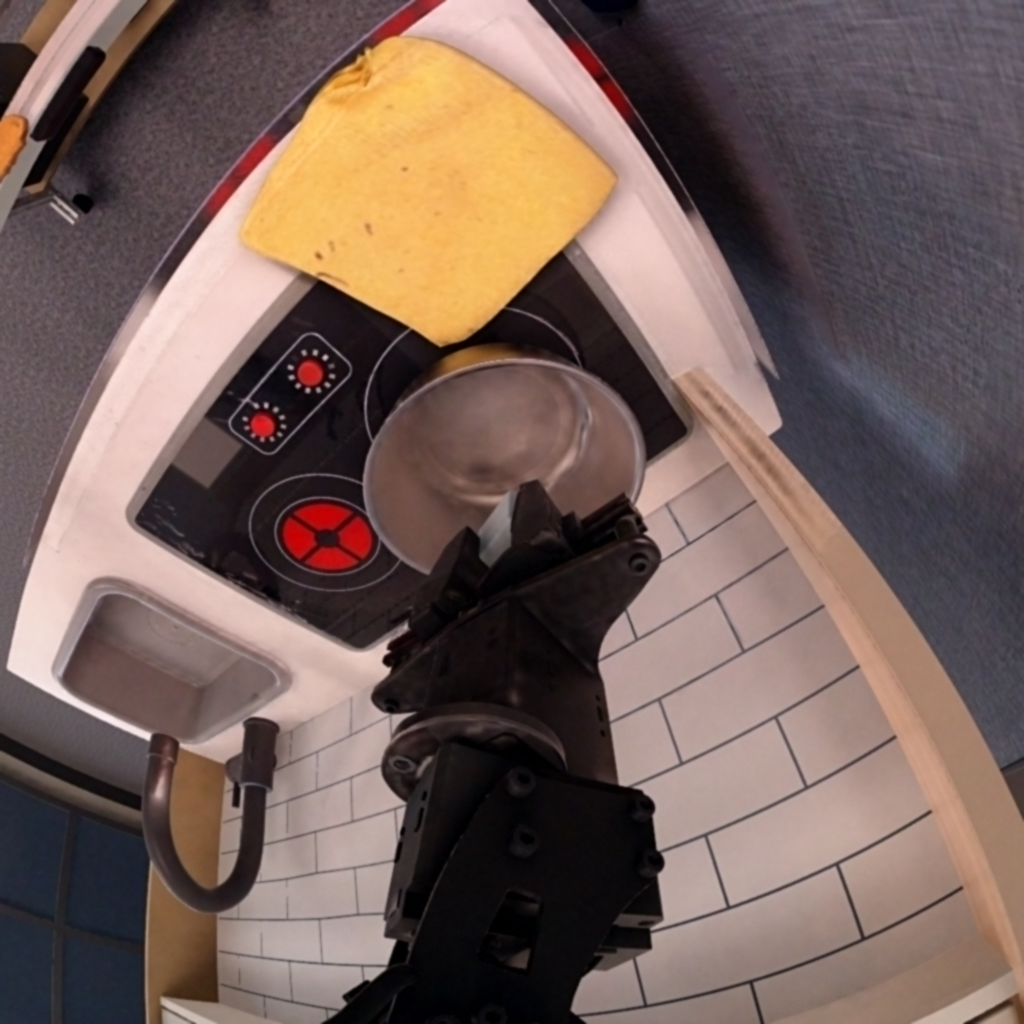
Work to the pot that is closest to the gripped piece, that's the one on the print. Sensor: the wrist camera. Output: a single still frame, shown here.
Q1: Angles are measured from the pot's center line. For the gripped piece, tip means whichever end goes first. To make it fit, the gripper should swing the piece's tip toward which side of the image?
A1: Left
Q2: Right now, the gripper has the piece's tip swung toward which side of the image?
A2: Right
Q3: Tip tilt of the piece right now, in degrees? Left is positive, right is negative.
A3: -7°
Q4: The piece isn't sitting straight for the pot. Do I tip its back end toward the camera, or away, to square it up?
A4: Away
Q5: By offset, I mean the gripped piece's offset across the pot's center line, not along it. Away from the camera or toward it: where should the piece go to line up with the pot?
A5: Toward it
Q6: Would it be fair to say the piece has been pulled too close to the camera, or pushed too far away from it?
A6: pushed
